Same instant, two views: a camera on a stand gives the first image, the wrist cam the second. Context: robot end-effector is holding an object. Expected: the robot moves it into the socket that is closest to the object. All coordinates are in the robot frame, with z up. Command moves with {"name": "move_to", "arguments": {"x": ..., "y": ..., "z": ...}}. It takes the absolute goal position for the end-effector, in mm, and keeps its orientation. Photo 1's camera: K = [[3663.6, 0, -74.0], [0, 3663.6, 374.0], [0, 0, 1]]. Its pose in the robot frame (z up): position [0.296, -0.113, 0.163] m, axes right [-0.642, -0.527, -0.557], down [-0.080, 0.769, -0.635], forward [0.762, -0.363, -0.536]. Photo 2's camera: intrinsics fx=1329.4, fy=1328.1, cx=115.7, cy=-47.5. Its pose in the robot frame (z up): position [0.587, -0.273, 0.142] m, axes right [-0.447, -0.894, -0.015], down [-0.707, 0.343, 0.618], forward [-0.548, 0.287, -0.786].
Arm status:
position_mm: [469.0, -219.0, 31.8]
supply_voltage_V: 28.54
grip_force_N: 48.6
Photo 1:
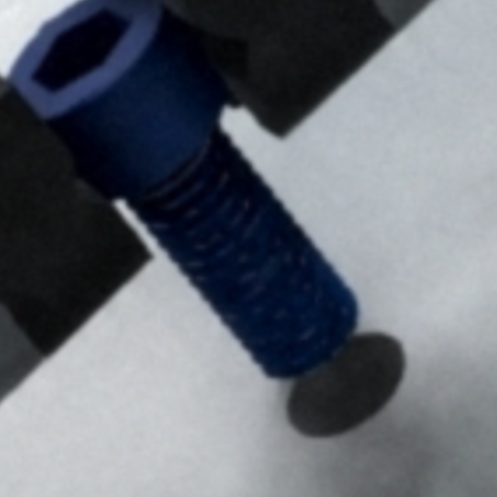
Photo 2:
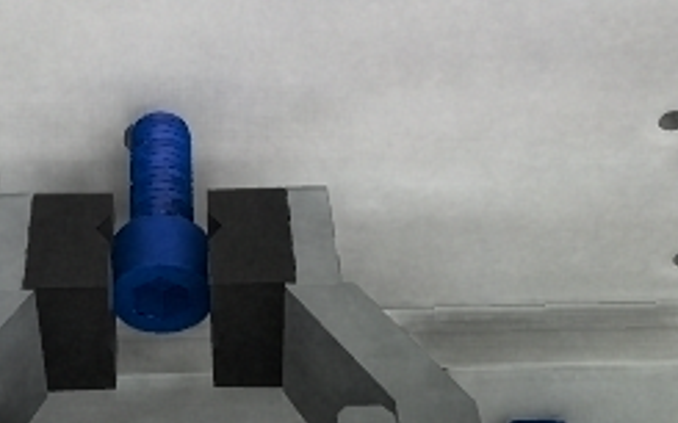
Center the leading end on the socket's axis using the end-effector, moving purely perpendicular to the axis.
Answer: {"name": "move_to", "arguments": {"x": 466.2, "y": -217.1, "z": 31.8}}
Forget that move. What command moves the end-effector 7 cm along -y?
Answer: {"name": "move_to", "arguments": {"x": 469.0, "y": -289.0, "z": 31.8}}
